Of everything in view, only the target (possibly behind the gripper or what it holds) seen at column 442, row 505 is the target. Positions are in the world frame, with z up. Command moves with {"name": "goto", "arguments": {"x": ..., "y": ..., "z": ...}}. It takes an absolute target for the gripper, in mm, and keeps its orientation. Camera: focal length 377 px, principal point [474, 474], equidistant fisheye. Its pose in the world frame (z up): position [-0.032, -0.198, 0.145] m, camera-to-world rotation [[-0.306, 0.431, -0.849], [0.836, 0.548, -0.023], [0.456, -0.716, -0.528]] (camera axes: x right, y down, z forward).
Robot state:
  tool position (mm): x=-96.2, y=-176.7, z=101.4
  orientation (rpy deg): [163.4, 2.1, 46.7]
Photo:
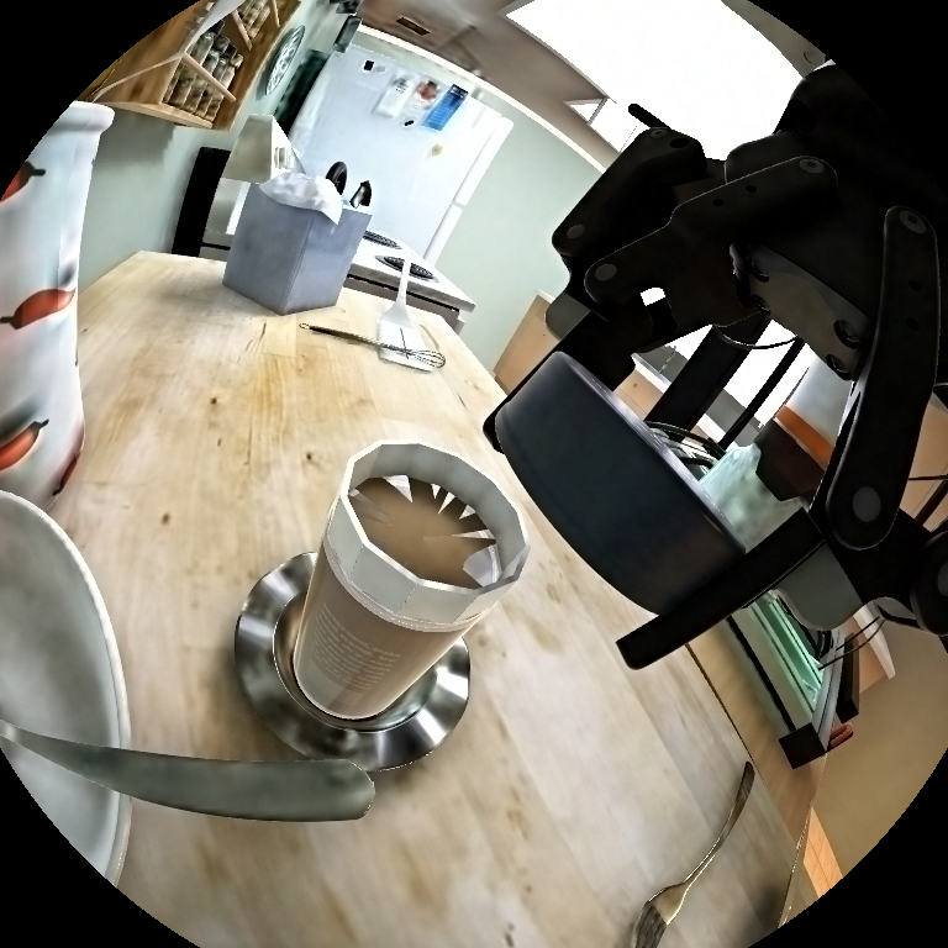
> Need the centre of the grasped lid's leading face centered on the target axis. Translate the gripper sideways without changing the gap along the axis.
{"name": "goto", "arguments": {"x": -97.1, "y": -202.1, "z": 101.4}}
